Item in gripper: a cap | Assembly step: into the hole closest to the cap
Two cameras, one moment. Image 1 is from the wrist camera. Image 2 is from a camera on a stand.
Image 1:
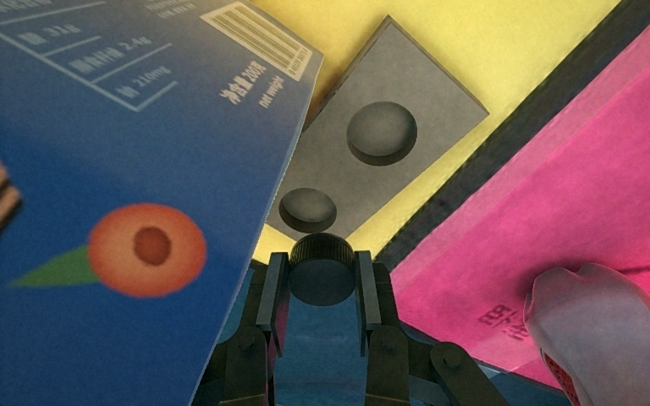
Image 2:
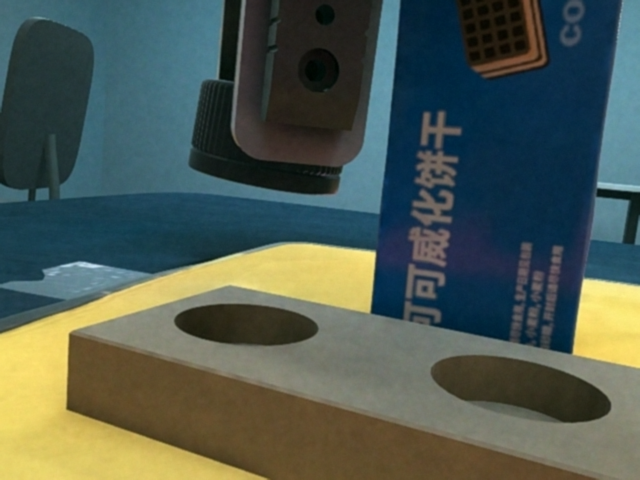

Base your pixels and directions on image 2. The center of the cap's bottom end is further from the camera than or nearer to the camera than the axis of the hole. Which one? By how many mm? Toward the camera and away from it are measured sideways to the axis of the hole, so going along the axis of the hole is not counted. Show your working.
Image 2: leading end at [263, 179], hole at [247, 322]
Image 1: leading end at [322, 257], hole at [307, 211]
Let g be the gap along the axis, d the offset away from image 2's camera, and s the offset to the right in image 2
s ≈ 1.1 mm
In image 2 it looks 28.6 mm out along the axis: 0.96 g + 0.28 d = 28.6
In image 1 it looks 11.2 mm across the axis (right is positive): -1.0 d - 0.07 s = 11.2
Solving: g = 33.1 mm, d = -11.3 mm
So: nearer, 11.3 mm
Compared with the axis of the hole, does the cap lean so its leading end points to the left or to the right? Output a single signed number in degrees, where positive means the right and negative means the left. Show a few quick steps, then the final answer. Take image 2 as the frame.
Leading end at [263, 179]
10 mm back along its center line: [272, 129]
If it were straight, that would be at [267, 128]
The difference has a component of 5.1 px to the right
At about 5.08 px/mm, that's 5.1 / 5.08 = 1.0 mm
Its tail end leans asin(1.0 / 10) = 6° that way, so its leading end points to the left
So: -6
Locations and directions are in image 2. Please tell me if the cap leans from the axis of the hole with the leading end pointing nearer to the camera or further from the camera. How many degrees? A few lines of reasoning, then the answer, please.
If it were straight, the cap would be seen about 87° from end-on
It's seen about 84° from end-on
Its tail end leans 87 - 84 = 3° nearer to the camera, so its leading end points further from the camera
So: further, 3 deg
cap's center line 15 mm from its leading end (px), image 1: [321, 280]
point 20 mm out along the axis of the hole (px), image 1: [302, 236]
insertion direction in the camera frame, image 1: [0.09, -0.60, 0.79]
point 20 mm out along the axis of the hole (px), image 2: [254, 235]
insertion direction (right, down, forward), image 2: [-0.09, 0.99, 0.14]
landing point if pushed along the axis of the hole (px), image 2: [251, 338]
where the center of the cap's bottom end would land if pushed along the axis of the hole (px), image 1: [328, 213]
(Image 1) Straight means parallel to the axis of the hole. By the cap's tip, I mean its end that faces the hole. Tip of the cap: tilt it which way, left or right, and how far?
3° to the right
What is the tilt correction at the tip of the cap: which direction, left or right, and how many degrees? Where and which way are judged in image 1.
Right, 3°
